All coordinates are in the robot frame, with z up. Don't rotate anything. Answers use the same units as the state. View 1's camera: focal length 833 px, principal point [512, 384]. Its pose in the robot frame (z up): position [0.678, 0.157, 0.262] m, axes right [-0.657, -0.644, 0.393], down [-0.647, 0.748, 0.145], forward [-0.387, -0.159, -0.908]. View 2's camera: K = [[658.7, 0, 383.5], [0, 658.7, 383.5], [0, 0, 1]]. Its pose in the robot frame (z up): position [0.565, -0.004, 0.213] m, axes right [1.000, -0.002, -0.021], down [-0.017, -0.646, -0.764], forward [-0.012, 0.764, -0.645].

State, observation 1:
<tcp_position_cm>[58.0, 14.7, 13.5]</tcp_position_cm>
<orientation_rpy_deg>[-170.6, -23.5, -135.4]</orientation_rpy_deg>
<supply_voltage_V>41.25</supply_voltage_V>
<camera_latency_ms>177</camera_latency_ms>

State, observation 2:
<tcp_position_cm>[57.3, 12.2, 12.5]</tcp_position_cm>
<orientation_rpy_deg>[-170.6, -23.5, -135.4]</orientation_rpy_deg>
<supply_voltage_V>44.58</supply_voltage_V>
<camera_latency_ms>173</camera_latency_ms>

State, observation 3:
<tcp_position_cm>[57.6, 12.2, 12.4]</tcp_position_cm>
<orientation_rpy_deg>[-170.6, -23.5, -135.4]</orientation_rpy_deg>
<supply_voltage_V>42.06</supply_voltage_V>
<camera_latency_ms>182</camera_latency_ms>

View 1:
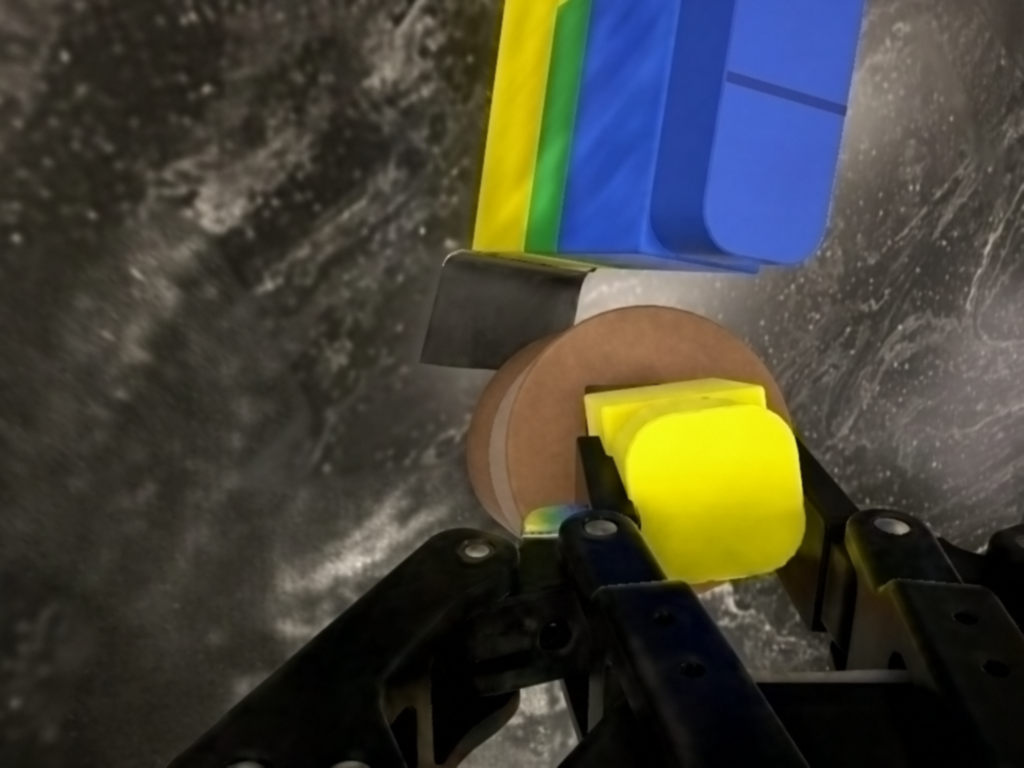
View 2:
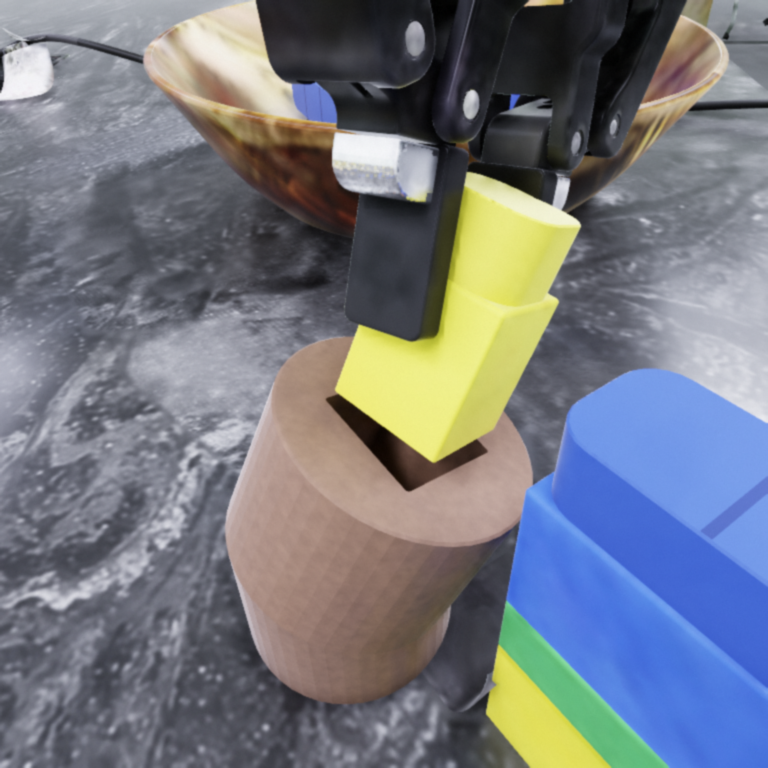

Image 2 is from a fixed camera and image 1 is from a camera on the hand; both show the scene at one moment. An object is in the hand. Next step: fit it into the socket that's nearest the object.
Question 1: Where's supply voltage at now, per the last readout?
42.06 V
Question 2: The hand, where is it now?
[57.6, 12.2, 12.4]
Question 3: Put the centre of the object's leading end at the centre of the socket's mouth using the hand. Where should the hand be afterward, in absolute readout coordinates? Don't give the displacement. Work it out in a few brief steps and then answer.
Now at [57.6, 12.2, 12.4]
Move by [-0.2, 0.0, -0.5]
x: 57.6 - 0.2 = 57.4
y: 12.2 + 0.0 = 12.2
z: 12.4 - 0.5 = 11.9
Answer: [57.4, 12.2, 11.9]
